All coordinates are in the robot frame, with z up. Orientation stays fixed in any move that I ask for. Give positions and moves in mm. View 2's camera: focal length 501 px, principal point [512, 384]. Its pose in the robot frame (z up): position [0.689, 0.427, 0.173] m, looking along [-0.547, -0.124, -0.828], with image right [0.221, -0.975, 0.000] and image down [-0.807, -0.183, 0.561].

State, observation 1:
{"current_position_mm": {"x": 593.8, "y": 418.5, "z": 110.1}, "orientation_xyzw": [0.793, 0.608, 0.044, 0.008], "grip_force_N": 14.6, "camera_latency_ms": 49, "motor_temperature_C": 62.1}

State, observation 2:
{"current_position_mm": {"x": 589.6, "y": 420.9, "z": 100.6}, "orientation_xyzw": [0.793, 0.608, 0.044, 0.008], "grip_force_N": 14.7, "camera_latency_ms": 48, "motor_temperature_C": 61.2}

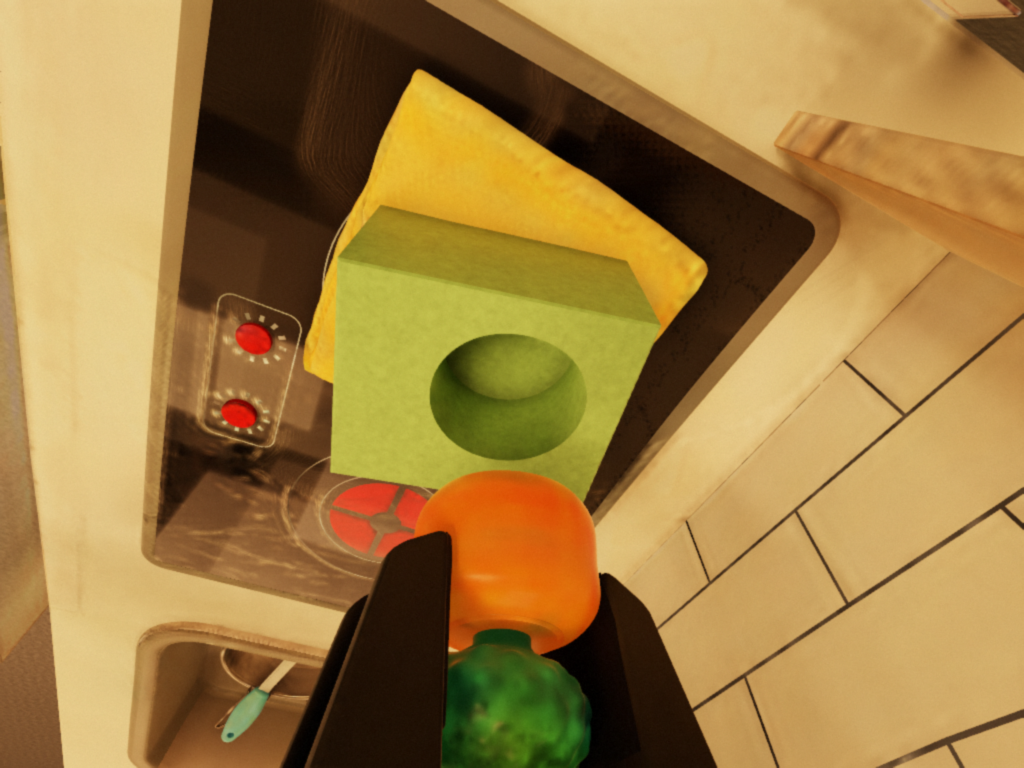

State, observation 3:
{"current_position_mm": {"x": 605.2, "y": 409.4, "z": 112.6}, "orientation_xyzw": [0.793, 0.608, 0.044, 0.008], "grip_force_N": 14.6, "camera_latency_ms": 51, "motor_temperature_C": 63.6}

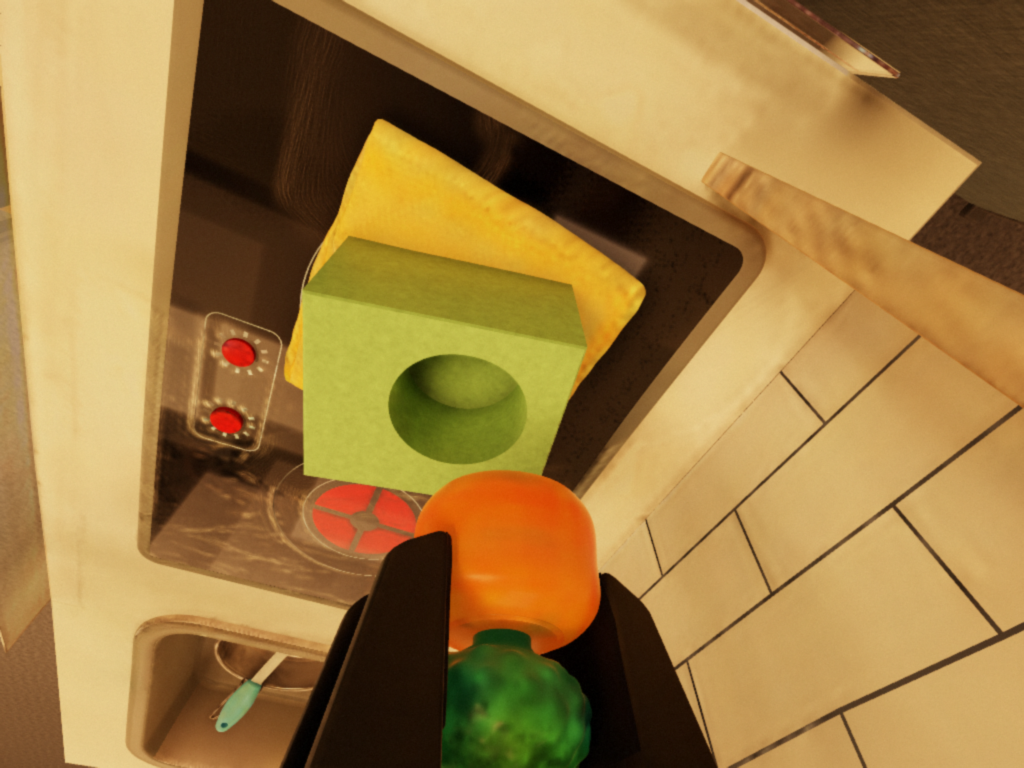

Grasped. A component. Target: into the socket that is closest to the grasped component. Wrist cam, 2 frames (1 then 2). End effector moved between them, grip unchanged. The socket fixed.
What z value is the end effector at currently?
112.6

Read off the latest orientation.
[0.793, 0.608, 0.044, 0.008]
